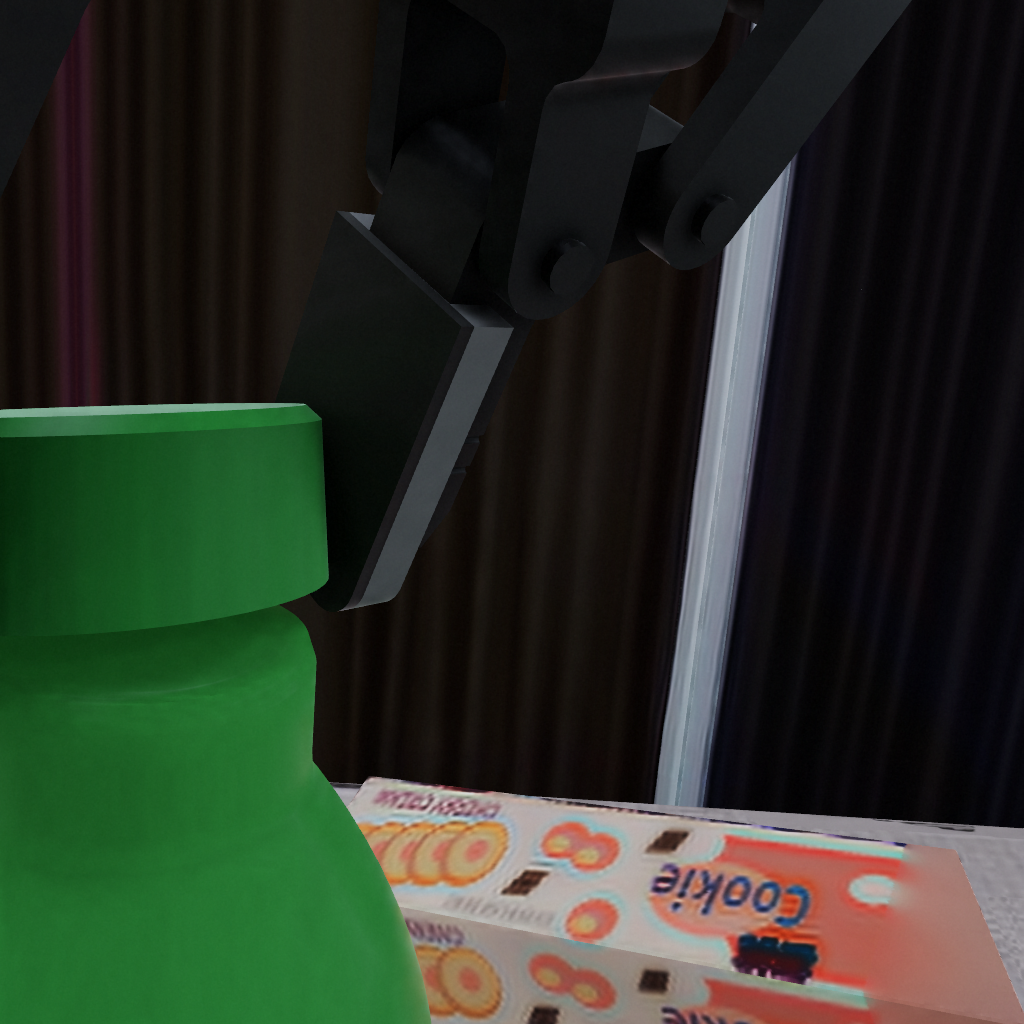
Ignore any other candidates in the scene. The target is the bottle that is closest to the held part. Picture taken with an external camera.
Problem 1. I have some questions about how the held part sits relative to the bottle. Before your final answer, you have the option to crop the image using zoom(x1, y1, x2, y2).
zoom(0, 290, 460, 750)
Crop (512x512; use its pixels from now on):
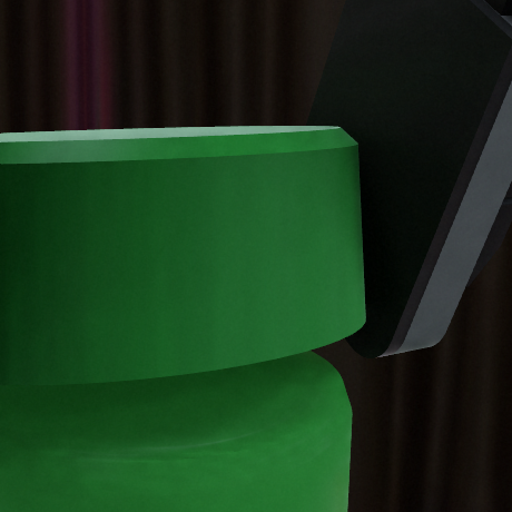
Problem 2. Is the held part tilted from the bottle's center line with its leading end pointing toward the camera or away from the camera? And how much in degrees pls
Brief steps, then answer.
Leading end at (137, 331)
10 mm back along its center line: (130, 218)
If it were straight, that would be at (138, 221)
The difference has a component of 4.4 px away from the camera
At about 2.82 px/mm, that's 4.4 / 2.82 = 1.6 mm
Its top leans asin(1.6 / 10) = 9° that way, so its leading end points toward the camera
=> toward, 9°
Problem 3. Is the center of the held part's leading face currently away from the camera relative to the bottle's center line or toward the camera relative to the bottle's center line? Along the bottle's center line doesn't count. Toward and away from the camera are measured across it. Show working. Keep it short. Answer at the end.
Leading end at (137, 331), bottle at (157, 384)
Gap along the axis ≈ 4.0 mm
Pushed straight on, it lands at (137, 373)
Its miss has a component of 11.5 px away from the camera
Scale that way ≈ 4.13 px/mm
Offset = 11.5 / 4.13 = 2.8 mm
=> away
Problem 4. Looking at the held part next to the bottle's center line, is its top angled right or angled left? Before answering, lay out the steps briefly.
Leading end at (137, 331)
10 mm back along its center line: (130, 218)
If it were straight, that would be at (138, 221)
The difference has a component of 8.7 px left
At about 12.21 px/mm, that's 8.7 / 12.21 = 0.7 mm
Its top leans asin(0.7 / 10) = 4° that way, so its leading end points right
=> left
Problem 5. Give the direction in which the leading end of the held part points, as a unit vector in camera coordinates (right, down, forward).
[0.02, 0.99, 0.13]
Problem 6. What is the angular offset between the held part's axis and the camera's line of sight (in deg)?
80°
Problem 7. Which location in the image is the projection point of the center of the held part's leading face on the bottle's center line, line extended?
(157, 341)
